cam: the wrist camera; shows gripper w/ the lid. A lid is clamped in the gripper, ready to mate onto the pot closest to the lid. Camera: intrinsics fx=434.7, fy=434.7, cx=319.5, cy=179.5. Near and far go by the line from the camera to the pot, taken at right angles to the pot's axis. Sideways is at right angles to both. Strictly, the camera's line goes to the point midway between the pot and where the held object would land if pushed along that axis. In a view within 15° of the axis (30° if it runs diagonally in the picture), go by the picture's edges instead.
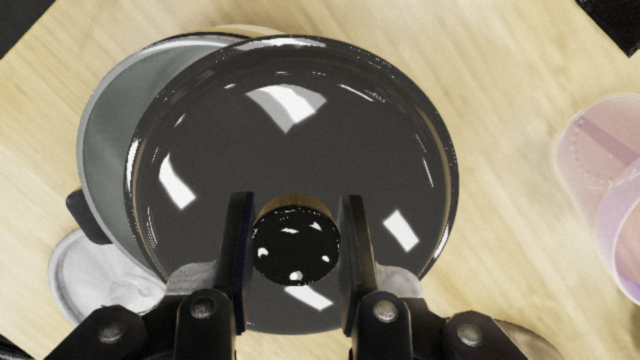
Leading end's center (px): [294, 206]
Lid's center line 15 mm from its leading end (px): [295, 227]
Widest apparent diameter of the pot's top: 309 px
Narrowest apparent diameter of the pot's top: 256 px
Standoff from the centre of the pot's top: 16 mm
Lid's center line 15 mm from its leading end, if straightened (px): [289, 229]
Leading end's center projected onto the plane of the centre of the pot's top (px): [299, 185]
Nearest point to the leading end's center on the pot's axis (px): [212, 214]
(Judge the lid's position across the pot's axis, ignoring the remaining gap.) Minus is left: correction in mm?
-27 mm
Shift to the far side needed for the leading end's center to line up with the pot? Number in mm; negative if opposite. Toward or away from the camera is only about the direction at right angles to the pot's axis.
16
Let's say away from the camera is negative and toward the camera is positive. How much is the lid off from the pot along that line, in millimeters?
+16 mm
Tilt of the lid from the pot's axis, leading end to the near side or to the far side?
Far side
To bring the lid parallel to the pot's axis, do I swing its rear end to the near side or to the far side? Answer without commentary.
Far side
